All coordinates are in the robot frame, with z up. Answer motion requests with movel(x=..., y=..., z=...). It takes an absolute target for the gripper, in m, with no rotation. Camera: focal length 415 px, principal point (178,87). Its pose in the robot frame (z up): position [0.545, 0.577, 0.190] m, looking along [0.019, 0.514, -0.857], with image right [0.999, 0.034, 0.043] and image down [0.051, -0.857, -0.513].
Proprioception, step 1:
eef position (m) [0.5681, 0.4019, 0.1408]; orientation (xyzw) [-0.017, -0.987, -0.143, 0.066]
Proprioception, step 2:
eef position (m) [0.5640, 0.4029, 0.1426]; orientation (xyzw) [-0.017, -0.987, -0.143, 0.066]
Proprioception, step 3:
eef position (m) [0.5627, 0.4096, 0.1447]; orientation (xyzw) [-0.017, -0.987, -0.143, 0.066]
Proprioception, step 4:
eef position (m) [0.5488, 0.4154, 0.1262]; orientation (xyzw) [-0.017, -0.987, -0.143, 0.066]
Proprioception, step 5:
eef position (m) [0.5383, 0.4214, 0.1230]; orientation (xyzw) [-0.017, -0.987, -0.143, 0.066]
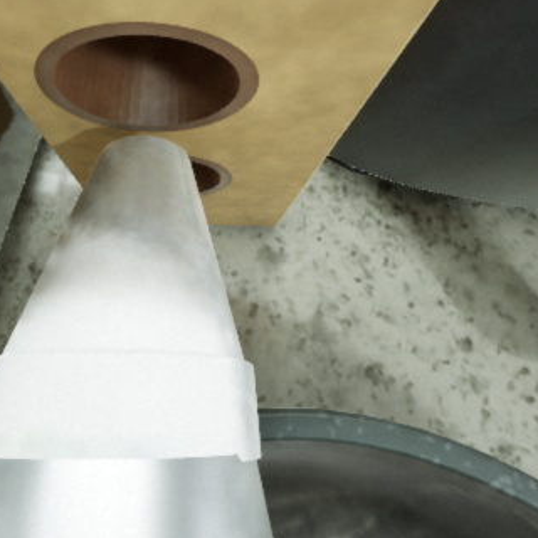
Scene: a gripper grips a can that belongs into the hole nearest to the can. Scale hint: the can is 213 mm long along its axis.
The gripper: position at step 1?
[0.5681, 0.4019, 0.1408]

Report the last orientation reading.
[-0.017, -0.987, -0.143, 0.066]

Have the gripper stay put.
movel(x=0.5383, y=0.4214, z=0.1230)
